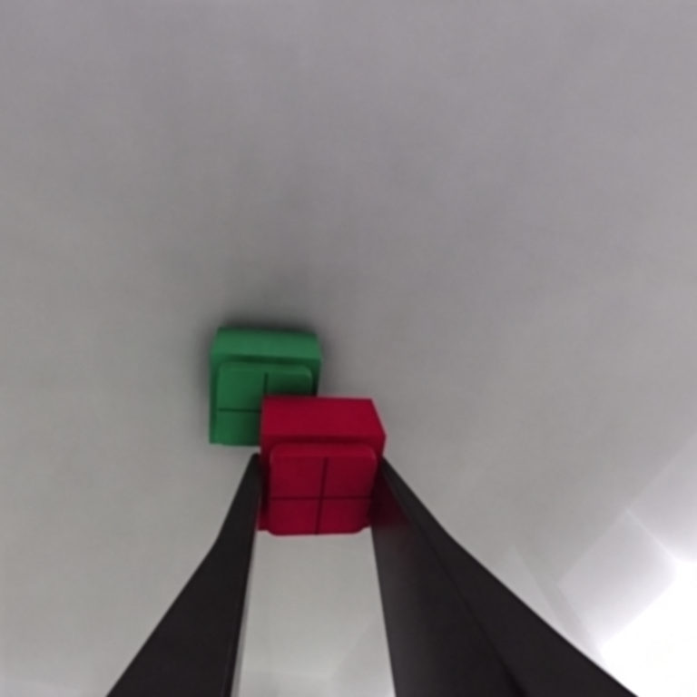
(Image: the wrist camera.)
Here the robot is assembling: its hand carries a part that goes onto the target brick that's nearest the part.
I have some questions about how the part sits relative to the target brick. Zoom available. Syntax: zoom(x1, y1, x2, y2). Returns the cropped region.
zoom(140, 230, 470, 560)
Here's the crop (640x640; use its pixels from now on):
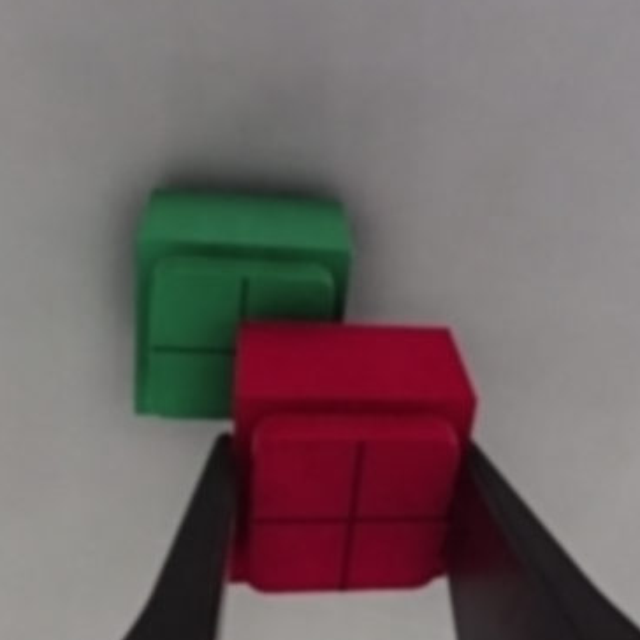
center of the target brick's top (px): (239, 352)
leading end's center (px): (337, 410)
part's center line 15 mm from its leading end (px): (345, 474)
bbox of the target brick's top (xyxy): [146, 268, 337, 425]
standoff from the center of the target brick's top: 1.5 mm
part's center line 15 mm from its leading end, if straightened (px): (346, 476)
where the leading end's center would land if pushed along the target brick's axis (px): (336, 405)

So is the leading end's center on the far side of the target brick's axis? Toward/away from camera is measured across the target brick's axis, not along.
yes

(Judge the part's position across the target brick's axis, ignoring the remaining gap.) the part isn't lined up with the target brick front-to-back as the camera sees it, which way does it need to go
forward, toward the camera

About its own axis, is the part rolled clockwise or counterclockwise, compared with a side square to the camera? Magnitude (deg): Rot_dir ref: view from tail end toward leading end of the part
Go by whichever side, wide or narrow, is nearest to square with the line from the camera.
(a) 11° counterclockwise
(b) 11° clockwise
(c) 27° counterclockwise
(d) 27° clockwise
b

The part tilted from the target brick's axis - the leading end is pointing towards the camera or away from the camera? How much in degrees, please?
1° away

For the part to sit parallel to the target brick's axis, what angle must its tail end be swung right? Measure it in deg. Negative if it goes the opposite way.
0

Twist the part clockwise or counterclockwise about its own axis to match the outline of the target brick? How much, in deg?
1° clockwise

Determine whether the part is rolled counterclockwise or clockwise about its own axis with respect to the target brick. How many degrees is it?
1° counterclockwise
